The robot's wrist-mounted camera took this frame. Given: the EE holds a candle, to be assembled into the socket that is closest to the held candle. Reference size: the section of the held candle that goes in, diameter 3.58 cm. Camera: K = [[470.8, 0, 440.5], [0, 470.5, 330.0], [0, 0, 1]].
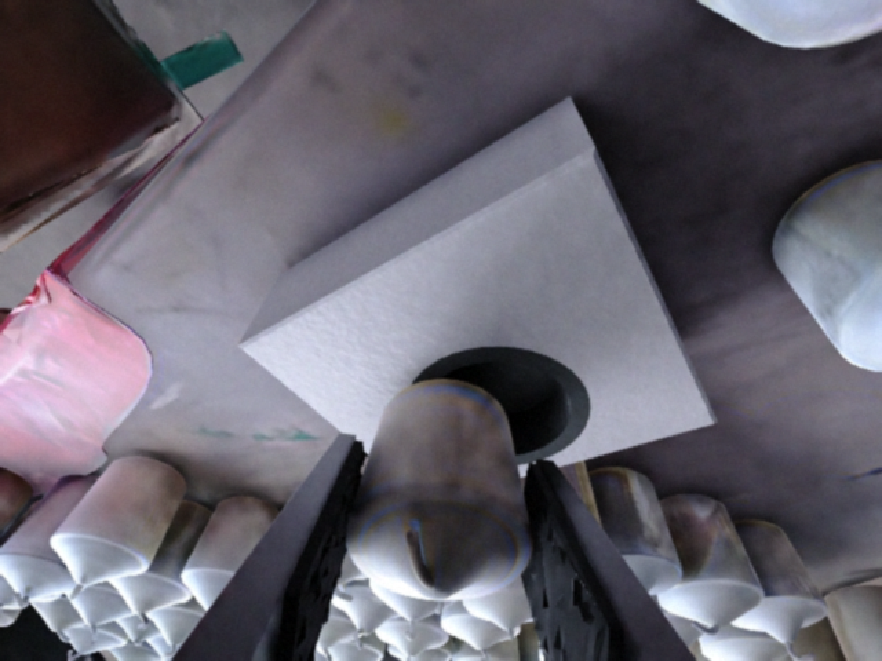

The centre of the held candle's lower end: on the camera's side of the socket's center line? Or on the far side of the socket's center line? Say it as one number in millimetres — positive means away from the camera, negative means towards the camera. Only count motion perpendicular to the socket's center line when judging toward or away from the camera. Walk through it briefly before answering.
Leading end at x=444, y=424, socket at x=496, y=414
Gap along the axis ≈ 3.6 mm
Pushed straight in, it lands at x=445, y=414
Its miss has a component of 2.9 px away from the camera
Scale that way ≈ 2.36 px/mm
Offset = 2.9 / 2.36 = 1.2 mm
So: 1.2
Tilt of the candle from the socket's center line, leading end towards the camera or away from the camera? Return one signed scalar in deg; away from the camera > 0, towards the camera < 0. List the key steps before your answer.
Leading end at x=444, y=424
30 mm back along its center line: x=439, y=521
If it were straight, that would be at x=435, y=532
The difference has a component of 10.1 px towards the camera
At about 2.24 px/mm, that's 10.1 / 2.24 = 4.5 mm
Its rear end leans asin(4.5 / 30) = 9° that way, so its leading end points away from the camera
So: 9
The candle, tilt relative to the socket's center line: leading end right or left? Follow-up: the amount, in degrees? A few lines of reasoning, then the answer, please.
Leading end at x=444, y=424
30 mm back along its center line: x=439, y=521
If it were straight, that would be at x=435, y=532
The difference has a component of 4.0 px right
At about 4.56 px/mm, that's 4.0 / 4.56 = 0.9 mm
Its rear end leans asin(0.9 / 30) = 2° that way, so its leading end points left
So: Left, 2°
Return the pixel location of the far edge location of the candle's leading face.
x=445, y=467
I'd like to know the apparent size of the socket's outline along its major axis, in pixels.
147 px
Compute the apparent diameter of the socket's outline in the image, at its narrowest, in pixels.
95 px
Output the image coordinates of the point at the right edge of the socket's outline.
x=570, y=417
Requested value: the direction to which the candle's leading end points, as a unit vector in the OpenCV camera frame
[0.05, -0.53, 0.85]
